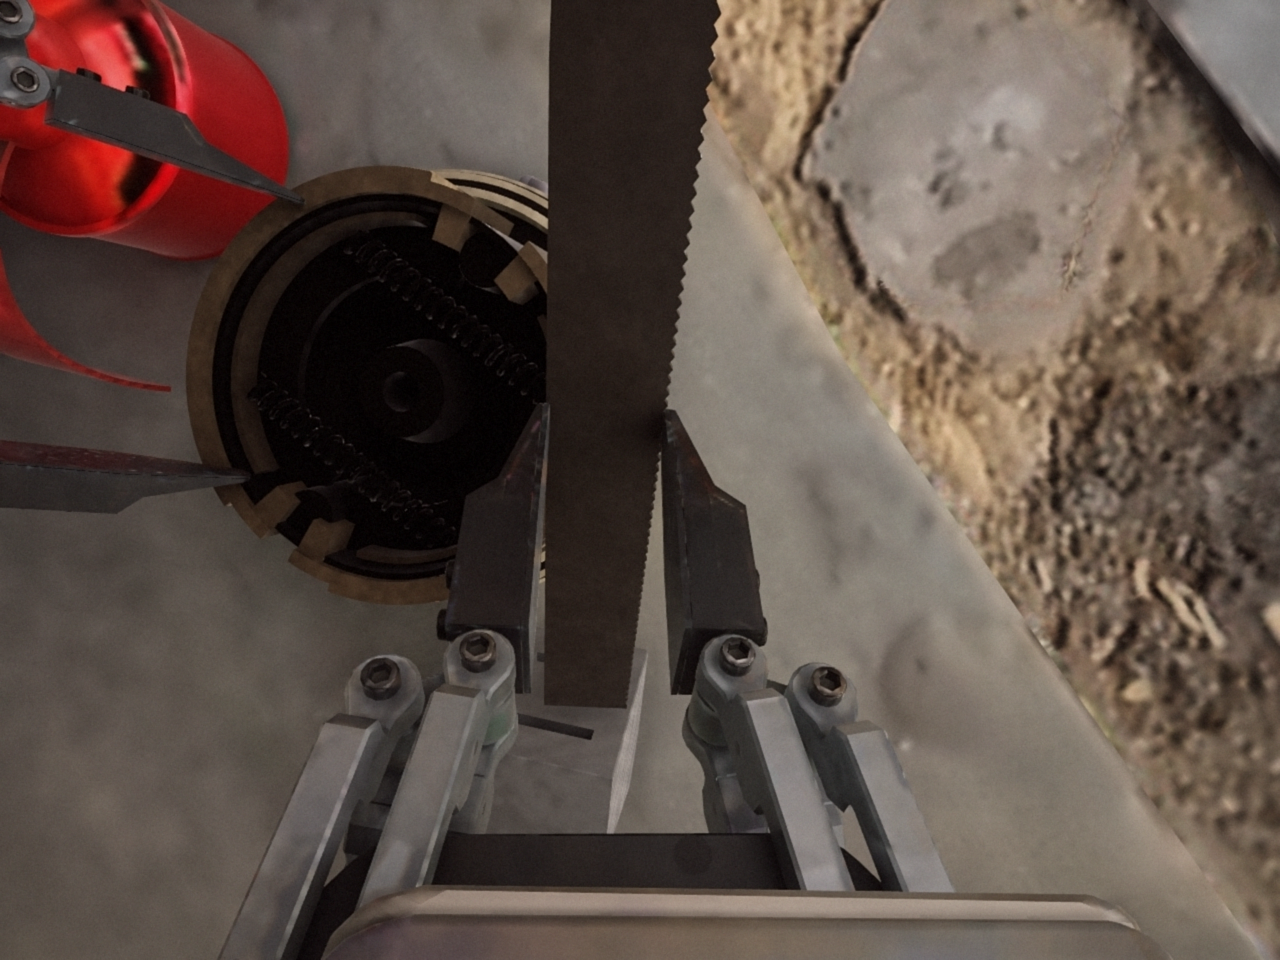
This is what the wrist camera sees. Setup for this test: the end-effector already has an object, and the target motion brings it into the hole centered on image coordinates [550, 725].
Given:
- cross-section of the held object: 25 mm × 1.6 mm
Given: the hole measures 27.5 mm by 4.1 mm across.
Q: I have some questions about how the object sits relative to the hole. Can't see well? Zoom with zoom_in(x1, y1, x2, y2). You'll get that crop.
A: zoom_in(340, 460, 720, 840)
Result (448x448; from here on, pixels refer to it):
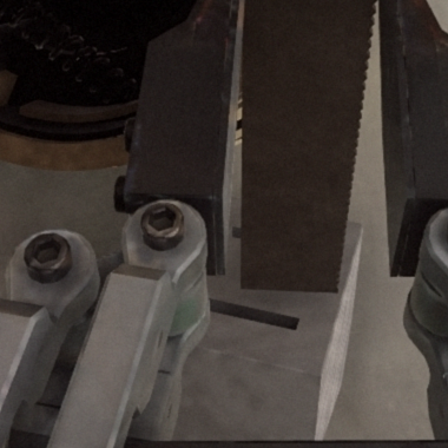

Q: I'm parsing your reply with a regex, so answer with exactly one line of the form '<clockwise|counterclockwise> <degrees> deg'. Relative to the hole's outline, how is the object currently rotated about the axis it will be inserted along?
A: counterclockwise 13 deg

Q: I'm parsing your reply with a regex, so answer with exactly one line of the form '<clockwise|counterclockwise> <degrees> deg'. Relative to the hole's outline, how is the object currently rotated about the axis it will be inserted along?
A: counterclockwise 13 deg

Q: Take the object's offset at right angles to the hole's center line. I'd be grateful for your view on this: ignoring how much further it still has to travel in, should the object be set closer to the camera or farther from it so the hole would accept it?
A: farther

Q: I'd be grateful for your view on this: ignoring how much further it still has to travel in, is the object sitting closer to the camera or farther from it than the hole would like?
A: closer

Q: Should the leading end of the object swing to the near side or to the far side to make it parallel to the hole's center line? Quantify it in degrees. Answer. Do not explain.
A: Near side, 10 degrees

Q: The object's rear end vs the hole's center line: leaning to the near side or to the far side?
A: Near side

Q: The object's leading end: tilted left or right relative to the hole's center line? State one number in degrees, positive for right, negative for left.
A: 0

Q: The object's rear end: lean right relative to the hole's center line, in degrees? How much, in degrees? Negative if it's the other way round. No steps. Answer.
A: 0

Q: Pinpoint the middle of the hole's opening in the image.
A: (247, 313)

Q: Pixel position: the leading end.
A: (289, 288)

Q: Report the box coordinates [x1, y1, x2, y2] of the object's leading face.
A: [240, 283, 337, 293]

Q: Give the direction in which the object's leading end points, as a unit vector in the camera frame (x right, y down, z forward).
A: [-0.09, 0.73, 0.68]

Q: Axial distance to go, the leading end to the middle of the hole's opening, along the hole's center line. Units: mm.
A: 13.3 mm

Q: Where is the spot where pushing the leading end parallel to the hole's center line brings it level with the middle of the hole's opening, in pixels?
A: (286, 323)
